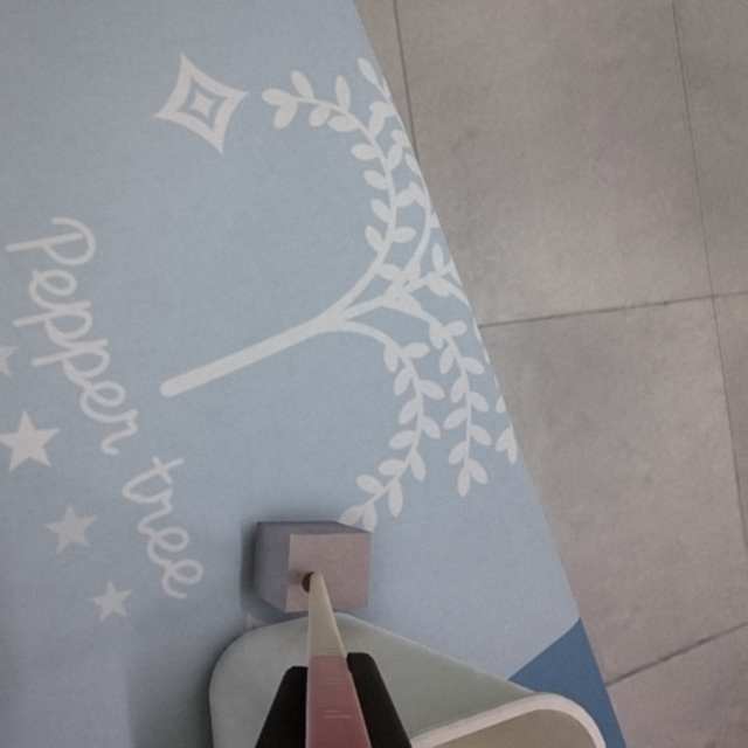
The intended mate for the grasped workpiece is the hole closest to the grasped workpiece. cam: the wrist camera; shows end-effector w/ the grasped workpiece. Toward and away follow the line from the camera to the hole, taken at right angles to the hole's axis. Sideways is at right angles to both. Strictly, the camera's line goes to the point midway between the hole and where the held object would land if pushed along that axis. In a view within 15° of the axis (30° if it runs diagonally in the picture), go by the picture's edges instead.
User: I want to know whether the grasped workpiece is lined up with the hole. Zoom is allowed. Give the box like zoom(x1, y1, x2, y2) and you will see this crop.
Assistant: zoom(280, 530, 400, 650)
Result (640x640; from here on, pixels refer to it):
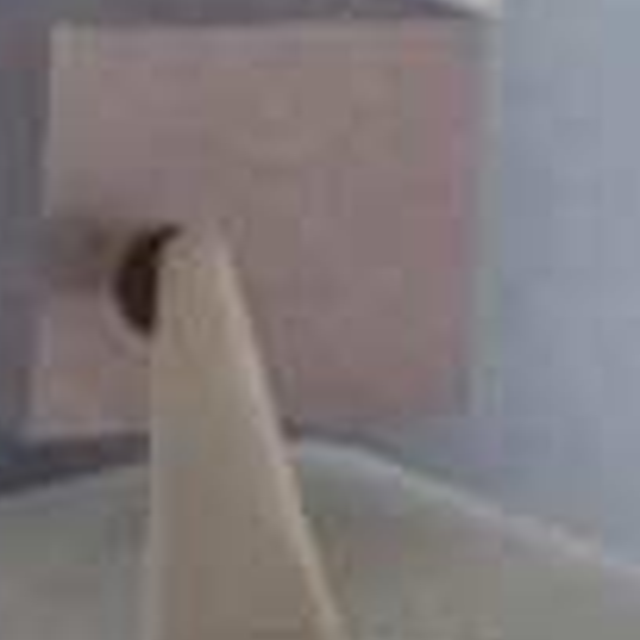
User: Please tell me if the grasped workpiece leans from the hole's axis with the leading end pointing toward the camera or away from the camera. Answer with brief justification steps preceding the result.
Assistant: Leading end at (193, 262)
50 mm back along its center line: (203, 349)
If it were straight, that would be at (591, 451)
The difference has a component of 352.5 px toward the camera
At about 17.6 px/mm, that's 352.5 / 17.6 = 20.0 mm
Its tail end leans asin(20.0 / 50) = 24° that way, so its leading end points away from the camera
Final answer: away
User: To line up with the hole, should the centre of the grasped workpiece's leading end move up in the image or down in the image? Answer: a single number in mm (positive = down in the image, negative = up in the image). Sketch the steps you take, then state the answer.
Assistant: Leading end at (193, 262), hole at (167, 281)
Gap along the axis ≈ 3.8 mm
Pushed straight in, it lands at (168, 251)
Its miss has a component of 27.9 px up in the image
Scale that way ≈ 16.7 px/mm
Offset = 27.9 / 16.7 = 1.7 mm
Final answer: 1.7
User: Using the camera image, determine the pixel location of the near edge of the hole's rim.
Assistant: (121, 259)
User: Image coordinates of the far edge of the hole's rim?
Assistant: (212, 303)
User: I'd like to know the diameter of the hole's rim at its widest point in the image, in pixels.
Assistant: 115 px
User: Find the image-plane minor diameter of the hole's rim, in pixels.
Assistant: 99 px
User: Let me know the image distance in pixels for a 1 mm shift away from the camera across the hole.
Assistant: 14.6
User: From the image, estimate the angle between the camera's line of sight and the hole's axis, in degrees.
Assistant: 26°
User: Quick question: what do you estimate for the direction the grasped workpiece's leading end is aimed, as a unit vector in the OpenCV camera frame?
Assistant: [-0.08, 0.17, 0.98]
